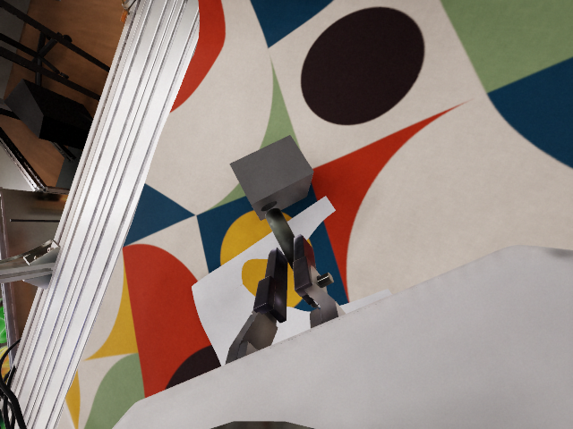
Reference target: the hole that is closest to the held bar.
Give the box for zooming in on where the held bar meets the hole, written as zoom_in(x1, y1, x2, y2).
zoom_in(230, 160, 330, 260)
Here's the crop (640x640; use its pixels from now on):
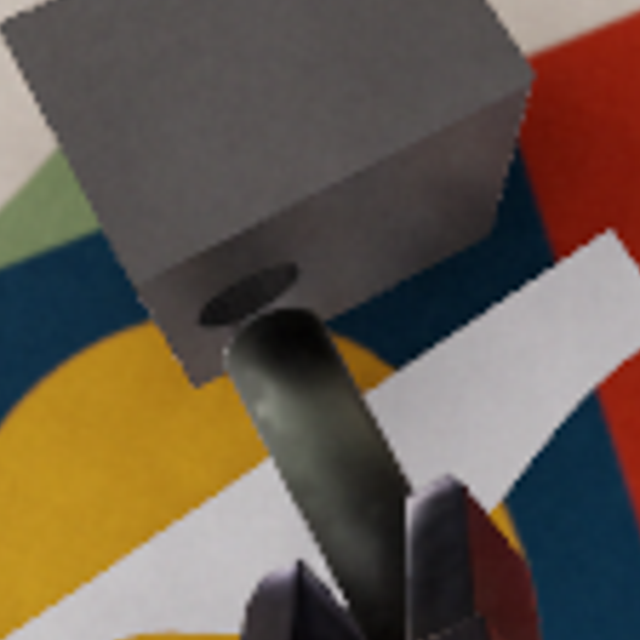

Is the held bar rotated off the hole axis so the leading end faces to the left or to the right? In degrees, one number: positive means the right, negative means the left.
1

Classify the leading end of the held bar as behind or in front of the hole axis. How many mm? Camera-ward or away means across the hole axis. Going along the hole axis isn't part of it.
Can't tell exactly from this view: probably between 8 mm in front and 4 mm behind. I'd look again from closer, or from another side.

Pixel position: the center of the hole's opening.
(249, 296)

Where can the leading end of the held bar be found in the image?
(259, 318)

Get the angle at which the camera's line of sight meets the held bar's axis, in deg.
75

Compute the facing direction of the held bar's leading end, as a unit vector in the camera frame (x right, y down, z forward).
[-0.47, -0.86, 0.20]

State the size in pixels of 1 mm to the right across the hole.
7.0

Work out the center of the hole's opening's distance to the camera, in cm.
17.9 cm

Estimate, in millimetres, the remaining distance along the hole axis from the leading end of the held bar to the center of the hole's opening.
4 mm

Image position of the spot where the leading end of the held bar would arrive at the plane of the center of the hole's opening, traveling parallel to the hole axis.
(246, 294)

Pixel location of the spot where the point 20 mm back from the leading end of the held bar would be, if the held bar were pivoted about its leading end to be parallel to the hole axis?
(326, 440)

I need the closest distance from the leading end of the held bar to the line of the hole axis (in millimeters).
2
